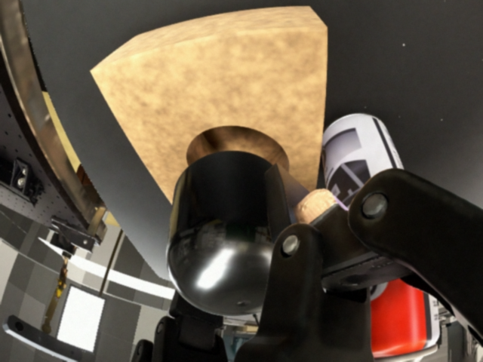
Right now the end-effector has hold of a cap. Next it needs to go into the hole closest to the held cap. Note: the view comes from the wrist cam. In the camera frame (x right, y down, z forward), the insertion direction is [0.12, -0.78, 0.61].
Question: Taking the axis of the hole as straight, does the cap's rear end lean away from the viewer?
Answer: no

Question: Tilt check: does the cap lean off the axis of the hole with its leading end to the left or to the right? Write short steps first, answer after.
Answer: Leading end at (230, 200)
50 mm back along its center line: (243, 297)
If it were straight, that would be at (211, 308)
The difference has a component of 27.3 px to the right
At about 2.85 px/mm, that's 27.3 / 2.85 = 9.6 mm
Its rear end leans asin(9.6 / 50) = 11° that way, so its leading end points to the left
Answer: left

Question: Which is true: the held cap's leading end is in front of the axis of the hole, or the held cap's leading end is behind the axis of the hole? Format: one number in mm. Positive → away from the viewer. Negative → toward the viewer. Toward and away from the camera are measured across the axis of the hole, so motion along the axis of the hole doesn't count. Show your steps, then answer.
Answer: Leading end at (230, 200), hole at (236, 166)
Gap along the axis ≈ 21.7 mm
Pushed straight in, it lands at (236, 166)
Its miss has a component of 0.3 px toward the viewer
Scale that way ≈ 1.24 px/mm
Offset = 0.3 / 1.24 = 0.2 mm
Answer: -0.2
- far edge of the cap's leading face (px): (226, 237)
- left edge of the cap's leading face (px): (173, 196)
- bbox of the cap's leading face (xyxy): [173, 150, 284, 237]
